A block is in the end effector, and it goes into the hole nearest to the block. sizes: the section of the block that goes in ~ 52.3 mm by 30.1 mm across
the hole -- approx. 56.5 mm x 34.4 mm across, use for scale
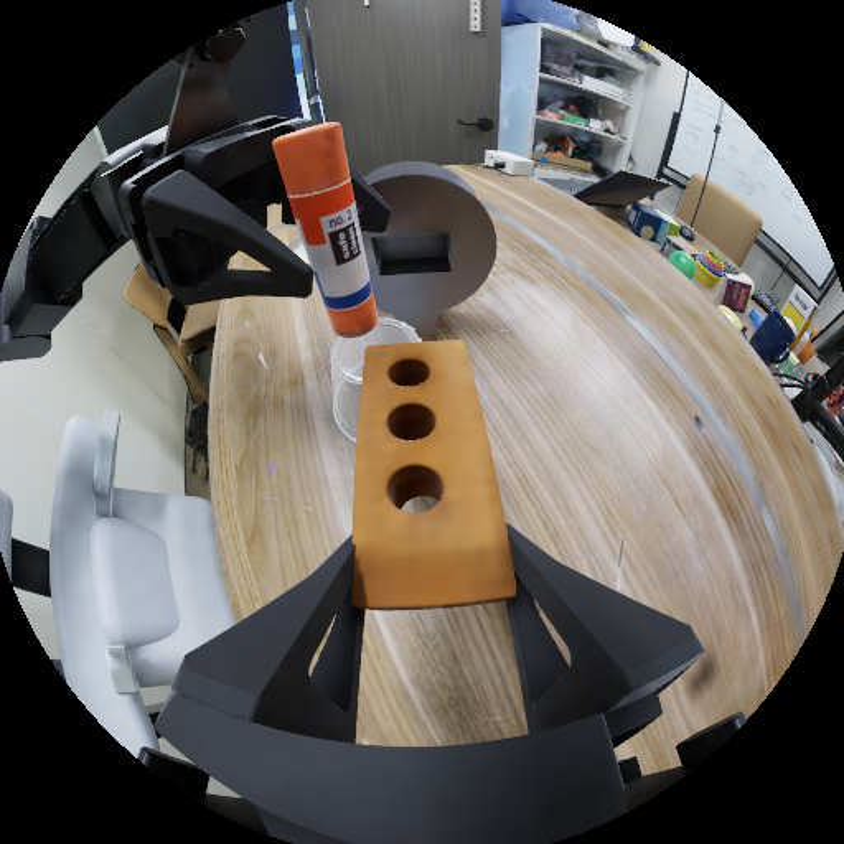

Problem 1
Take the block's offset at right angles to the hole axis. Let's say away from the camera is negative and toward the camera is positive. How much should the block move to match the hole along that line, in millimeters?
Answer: +13.2 mm

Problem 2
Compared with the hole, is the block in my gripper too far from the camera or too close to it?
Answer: It's too far from the camera.

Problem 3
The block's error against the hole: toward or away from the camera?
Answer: Away

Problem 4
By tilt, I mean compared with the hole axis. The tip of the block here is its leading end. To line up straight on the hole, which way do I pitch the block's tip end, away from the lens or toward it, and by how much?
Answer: Toward the lens, 7°

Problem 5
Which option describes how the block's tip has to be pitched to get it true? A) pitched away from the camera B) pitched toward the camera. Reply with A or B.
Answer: B
